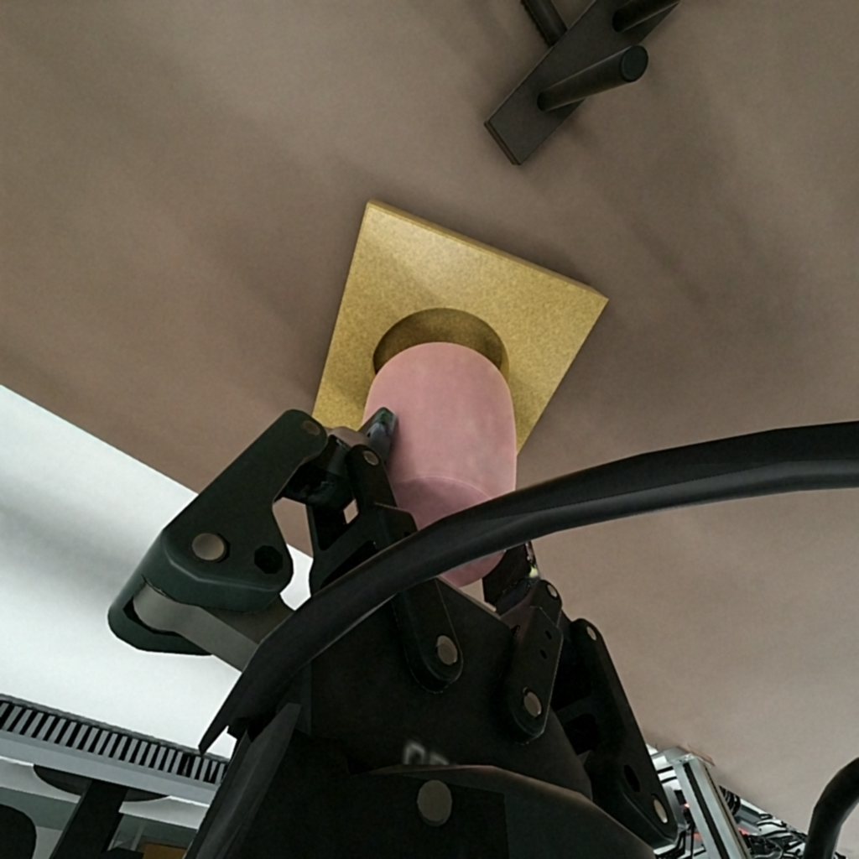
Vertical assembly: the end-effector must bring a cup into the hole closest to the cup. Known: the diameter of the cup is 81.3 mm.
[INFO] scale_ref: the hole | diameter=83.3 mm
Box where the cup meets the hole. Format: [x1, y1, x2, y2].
[280, 210, 670, 600]
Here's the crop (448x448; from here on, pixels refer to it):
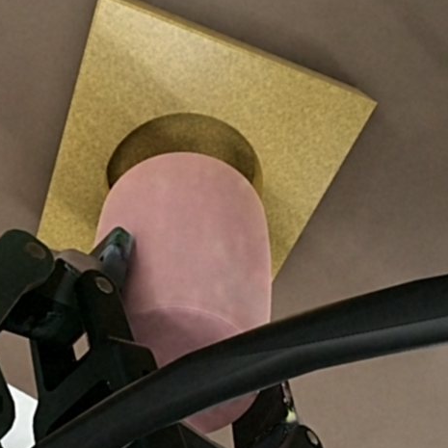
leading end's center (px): [182, 232]
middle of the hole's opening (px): [183, 192]
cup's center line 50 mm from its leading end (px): [180, 285]
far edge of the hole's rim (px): [191, 258]
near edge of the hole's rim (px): [174, 113]
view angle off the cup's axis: 25°
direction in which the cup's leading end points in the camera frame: [0.04, -0.46, 0.89]
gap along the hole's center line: 23.5 mm
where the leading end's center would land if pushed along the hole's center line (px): [180, 210]
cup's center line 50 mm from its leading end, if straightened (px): [189, 294]
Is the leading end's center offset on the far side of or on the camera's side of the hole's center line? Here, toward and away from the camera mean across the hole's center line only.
far side
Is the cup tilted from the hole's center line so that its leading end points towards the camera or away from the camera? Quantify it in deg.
away, 6°
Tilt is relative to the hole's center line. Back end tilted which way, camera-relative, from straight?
Toward the camera.
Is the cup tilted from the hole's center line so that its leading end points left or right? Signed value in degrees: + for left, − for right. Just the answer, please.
-4
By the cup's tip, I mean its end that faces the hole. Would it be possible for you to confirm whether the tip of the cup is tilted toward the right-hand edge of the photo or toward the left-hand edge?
It is tilted toward the right-hand edge.
